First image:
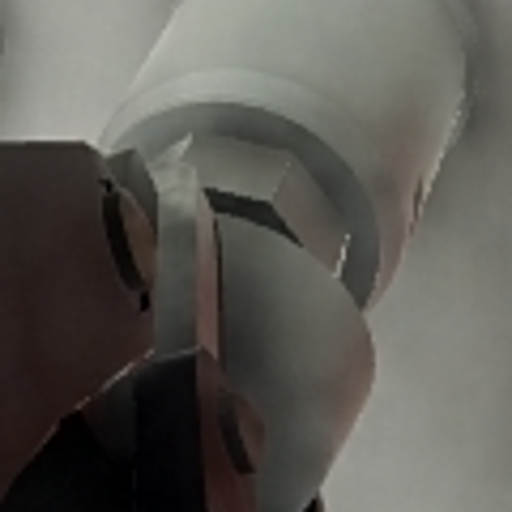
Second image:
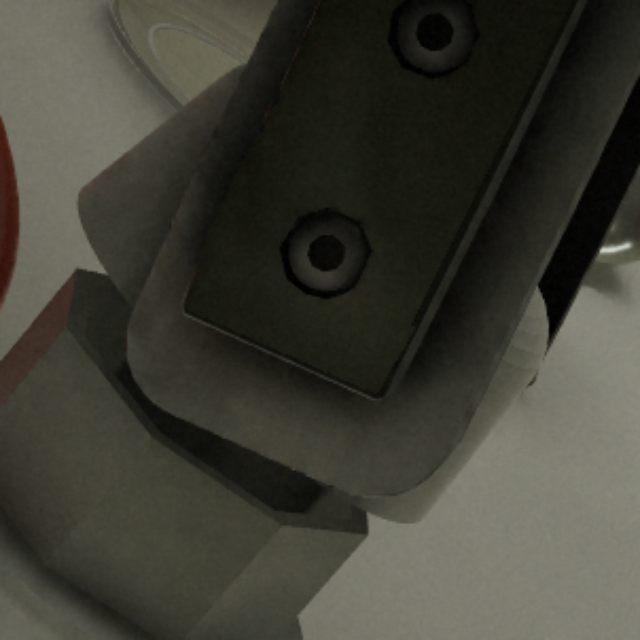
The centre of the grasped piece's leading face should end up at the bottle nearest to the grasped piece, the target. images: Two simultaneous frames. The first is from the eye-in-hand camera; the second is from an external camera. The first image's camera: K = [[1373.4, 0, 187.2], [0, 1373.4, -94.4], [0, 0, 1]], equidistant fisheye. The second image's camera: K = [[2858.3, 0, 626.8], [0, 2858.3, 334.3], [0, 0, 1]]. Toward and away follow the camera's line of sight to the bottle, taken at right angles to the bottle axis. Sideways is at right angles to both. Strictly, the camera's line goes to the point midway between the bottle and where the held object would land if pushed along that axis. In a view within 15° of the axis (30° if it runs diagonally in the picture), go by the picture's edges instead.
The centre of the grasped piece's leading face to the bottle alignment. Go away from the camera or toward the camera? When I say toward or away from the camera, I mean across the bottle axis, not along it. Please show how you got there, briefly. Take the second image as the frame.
The second image: leading end at (257, 350), bottle at (222, 400)
The first image: leading end at (213, 345), bottle at (201, 295)
Let g be the gap along the axis, d the offset away from the second image's camera, and s the offset to the right in the second image
s ≈ -0.3 mm
In the second image it looks 4.2 mm out along the axis: 0.94 g + 0.34 d = 4.2
In the first image it looks 3.3 mm across the axis (right is positive): 0.72 d - 0.7 s = 3.3
Solving: g = 2.9 mm, d = 4.3 mm
So: Toward

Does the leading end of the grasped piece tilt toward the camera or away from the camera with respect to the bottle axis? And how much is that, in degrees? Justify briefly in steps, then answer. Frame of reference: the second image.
Leading end at (257, 350)
10 mm back along its center line: (358, 248)
If it were straight, that would be at (349, 243)
The difference has a component of 3.0 px away from the camera
At about 4.1 px/mm, that's 3.0 / 4.1 = 0.7 mm
Its rear end leans asin(0.7 / 10) = 4° that way, so its leading end points toward the camera
So: Toward, 4°

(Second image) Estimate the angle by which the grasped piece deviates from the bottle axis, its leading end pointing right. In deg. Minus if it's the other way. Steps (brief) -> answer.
Leading end at (257, 350)
10 mm back along its center line: (358, 248)
If it were straight, that would be at (349, 243)
The difference has a component of 10.7 px right
At about 14.88 px/mm, that's 10.7 / 14.88 = 0.7 mm
Its rear end leans asin(0.7 / 10) = 4° that way, so its leading end points left
So: -4

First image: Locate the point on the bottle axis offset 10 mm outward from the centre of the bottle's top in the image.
(173, 349)

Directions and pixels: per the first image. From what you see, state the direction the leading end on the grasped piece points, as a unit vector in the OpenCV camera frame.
[0.30, -0.35, 0.89]

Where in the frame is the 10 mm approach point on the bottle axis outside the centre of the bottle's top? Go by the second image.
(314, 291)

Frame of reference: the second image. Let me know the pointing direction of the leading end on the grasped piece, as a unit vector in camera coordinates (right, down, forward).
[-0.70, 0.69, 0.16]

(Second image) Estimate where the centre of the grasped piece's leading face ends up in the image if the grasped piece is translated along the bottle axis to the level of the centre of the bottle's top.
(232, 381)

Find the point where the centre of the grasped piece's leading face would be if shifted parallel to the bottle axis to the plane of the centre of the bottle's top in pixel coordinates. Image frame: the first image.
(221, 330)
